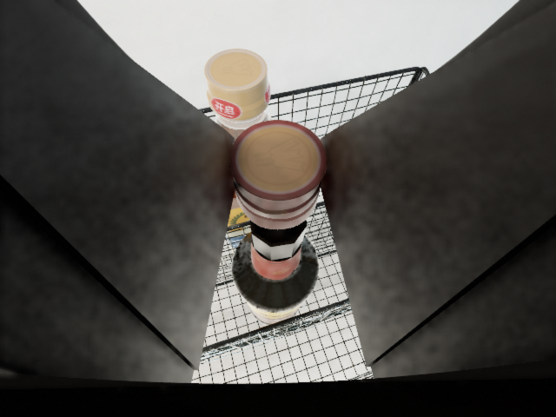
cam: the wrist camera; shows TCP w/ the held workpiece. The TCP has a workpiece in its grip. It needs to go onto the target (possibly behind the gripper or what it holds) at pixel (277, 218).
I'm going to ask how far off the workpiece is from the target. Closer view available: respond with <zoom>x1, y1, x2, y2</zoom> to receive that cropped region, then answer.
<zoom>210, 130, 370, 290</zoom>
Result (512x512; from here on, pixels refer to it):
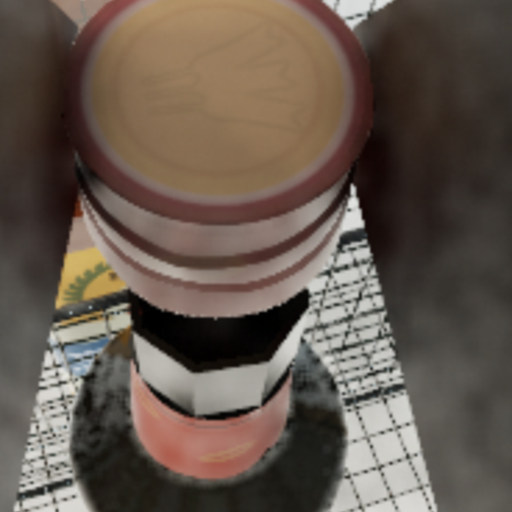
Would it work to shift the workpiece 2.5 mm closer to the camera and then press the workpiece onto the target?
Yes. It's already straight, so go ahead.
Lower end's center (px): (215, 204)
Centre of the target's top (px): (216, 283)
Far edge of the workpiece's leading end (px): (218, 99)
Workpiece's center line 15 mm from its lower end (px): (216, 136)
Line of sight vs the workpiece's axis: 29°
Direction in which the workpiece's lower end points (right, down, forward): [-0.01, 0.44, 0.90]
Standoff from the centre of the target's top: 18.3 mm
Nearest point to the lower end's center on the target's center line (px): (218, 222)
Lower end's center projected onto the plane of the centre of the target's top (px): (213, 267)
